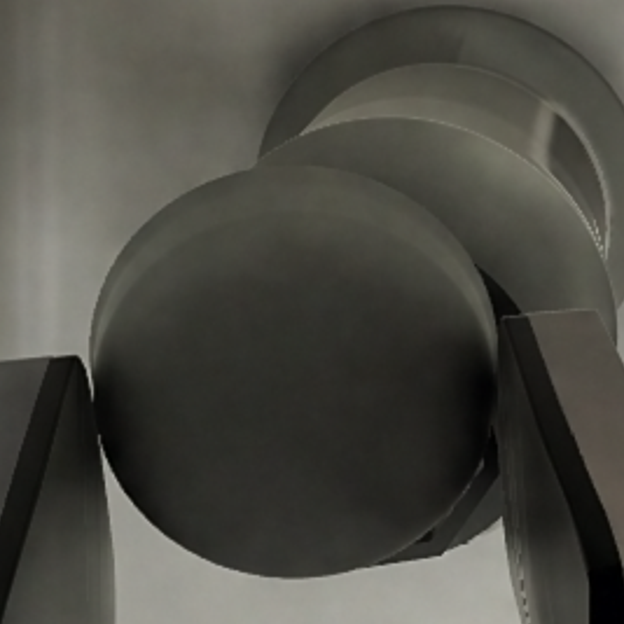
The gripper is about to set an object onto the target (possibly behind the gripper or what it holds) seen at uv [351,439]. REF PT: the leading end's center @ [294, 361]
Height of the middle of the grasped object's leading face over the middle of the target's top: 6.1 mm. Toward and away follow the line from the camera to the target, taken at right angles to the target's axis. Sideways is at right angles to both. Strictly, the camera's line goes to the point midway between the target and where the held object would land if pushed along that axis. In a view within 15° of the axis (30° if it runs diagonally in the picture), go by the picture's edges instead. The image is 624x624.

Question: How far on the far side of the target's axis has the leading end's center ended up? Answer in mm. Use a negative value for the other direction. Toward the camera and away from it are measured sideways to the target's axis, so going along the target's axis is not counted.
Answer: -6.6
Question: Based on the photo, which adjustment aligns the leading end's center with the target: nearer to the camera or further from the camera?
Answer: Further
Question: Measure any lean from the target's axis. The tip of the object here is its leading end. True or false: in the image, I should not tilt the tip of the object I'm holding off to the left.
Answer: True
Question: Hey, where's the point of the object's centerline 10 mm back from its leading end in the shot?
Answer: [295, 423]
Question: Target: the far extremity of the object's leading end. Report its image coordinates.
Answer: [219, 524]
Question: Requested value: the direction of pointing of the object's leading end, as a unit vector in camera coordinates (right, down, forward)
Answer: [-0.03, -0.47, 0.88]
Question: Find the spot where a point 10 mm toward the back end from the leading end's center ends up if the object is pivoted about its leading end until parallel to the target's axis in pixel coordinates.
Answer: [265, 413]
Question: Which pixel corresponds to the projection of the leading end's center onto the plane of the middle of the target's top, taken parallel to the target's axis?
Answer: [310, 332]
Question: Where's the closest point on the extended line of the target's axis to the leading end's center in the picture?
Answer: [338, 471]
